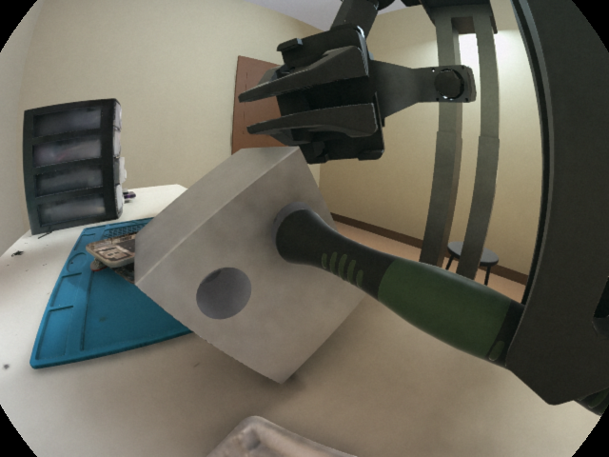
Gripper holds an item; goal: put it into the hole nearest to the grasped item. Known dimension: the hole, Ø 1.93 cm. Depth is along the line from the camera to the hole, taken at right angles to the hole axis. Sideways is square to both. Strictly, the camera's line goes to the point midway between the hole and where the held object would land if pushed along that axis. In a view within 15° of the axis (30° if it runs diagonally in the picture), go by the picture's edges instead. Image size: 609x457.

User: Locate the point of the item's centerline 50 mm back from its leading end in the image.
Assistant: (442, 304)
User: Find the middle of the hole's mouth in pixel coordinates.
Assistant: (295, 229)
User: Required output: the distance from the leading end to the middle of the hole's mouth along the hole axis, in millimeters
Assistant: 4 mm
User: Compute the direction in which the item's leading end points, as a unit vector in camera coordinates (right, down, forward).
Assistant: [-0.61, -0.26, 0.75]
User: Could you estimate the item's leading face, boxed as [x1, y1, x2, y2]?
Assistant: [272, 208, 315, 259]
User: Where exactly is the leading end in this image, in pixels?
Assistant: (295, 234)
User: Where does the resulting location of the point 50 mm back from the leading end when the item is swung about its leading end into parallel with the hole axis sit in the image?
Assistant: (442, 303)
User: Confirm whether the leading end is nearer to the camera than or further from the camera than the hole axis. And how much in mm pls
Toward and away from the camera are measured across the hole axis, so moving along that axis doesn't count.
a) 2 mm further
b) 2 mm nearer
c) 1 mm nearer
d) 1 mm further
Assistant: b
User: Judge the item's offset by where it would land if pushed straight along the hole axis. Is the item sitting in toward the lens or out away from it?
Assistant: in
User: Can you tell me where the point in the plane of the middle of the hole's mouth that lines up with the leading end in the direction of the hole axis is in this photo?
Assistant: (288, 230)
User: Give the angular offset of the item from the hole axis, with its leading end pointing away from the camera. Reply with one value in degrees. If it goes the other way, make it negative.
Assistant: -1
